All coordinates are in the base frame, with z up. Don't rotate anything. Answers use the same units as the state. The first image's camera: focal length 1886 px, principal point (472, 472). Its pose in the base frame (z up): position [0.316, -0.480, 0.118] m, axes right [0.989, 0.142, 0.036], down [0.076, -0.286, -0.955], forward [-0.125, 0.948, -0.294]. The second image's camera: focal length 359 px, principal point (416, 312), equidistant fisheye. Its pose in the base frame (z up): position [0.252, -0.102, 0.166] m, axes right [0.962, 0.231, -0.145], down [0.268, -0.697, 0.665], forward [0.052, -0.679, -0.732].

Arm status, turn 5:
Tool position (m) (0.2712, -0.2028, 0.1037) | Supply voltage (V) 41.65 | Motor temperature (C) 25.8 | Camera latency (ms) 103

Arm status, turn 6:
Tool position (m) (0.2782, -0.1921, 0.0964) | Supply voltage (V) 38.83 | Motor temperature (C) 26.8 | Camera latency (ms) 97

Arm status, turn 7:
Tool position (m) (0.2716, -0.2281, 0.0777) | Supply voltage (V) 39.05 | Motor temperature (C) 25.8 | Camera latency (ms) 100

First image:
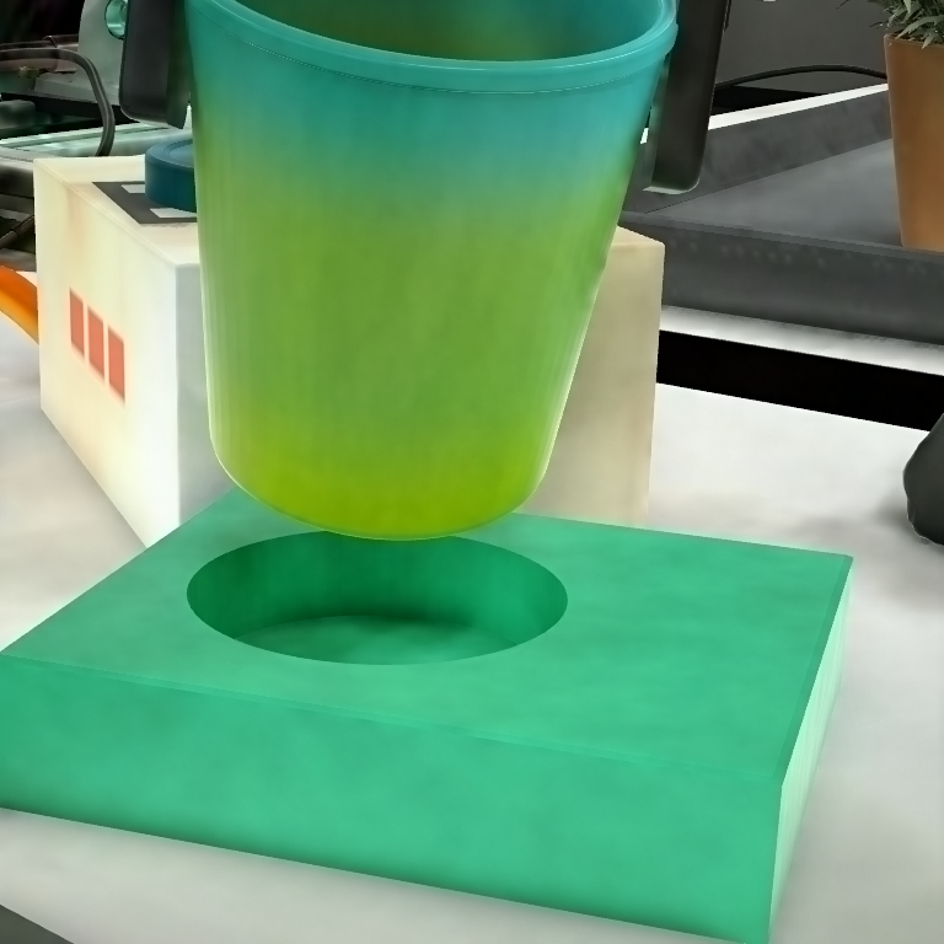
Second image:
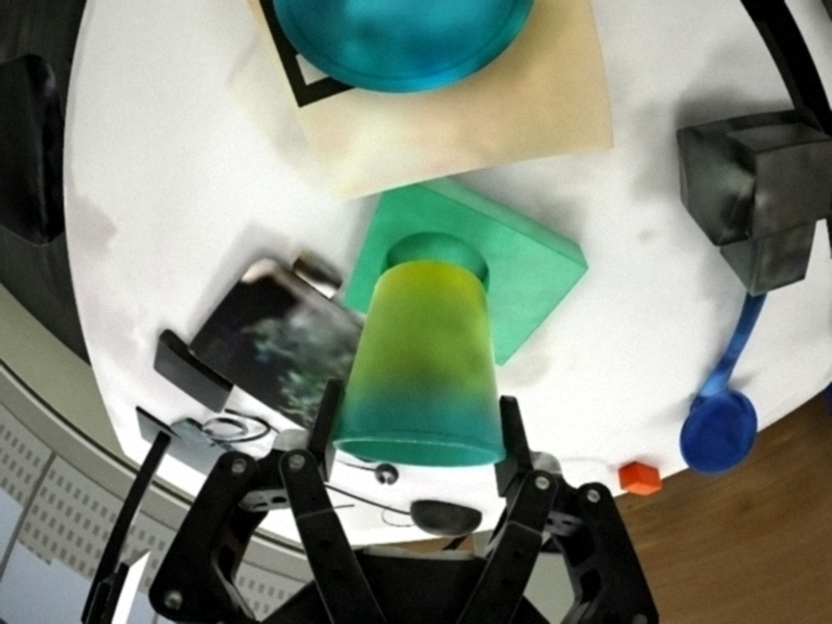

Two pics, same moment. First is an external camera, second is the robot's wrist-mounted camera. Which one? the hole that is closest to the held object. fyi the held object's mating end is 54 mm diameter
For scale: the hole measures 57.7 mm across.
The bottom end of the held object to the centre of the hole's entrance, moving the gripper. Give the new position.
(0.2733, -0.2353, 0.0574)
